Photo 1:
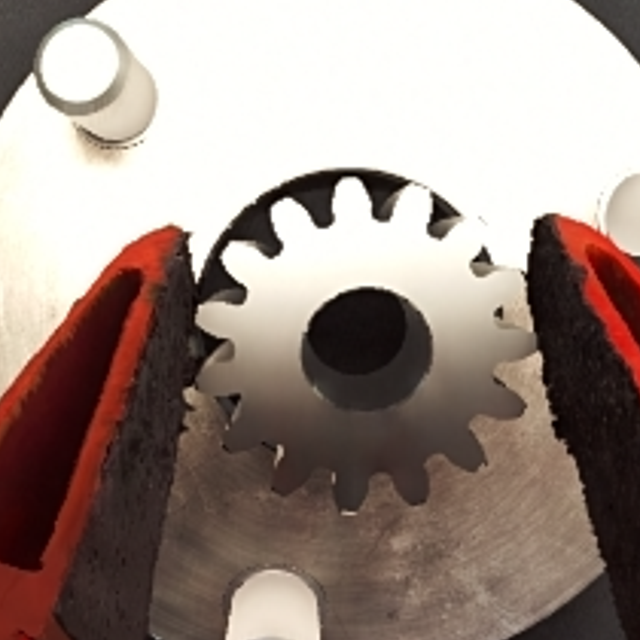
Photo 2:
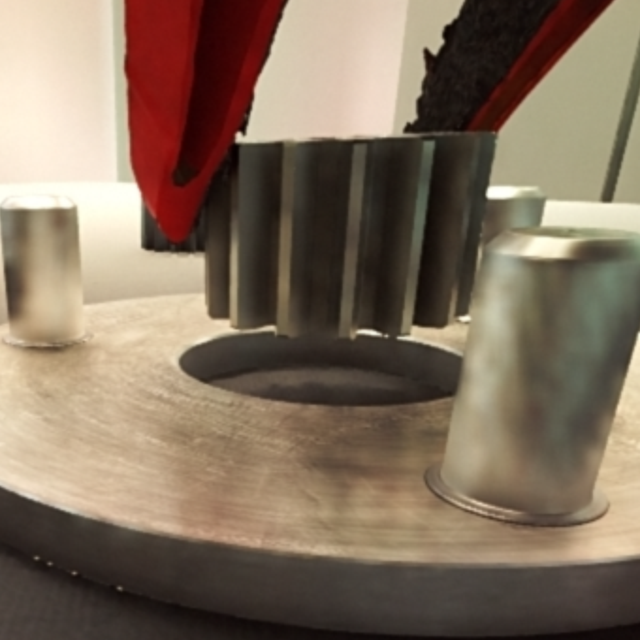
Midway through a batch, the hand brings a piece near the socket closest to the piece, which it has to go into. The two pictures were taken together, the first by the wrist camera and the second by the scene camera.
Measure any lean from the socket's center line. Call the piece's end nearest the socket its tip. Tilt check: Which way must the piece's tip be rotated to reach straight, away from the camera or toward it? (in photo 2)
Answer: The tip must be rotated 2° toward the camera.
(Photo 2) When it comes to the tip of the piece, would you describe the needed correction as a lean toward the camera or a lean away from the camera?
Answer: Toward
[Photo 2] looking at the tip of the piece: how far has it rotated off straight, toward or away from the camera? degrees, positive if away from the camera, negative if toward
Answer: +2°
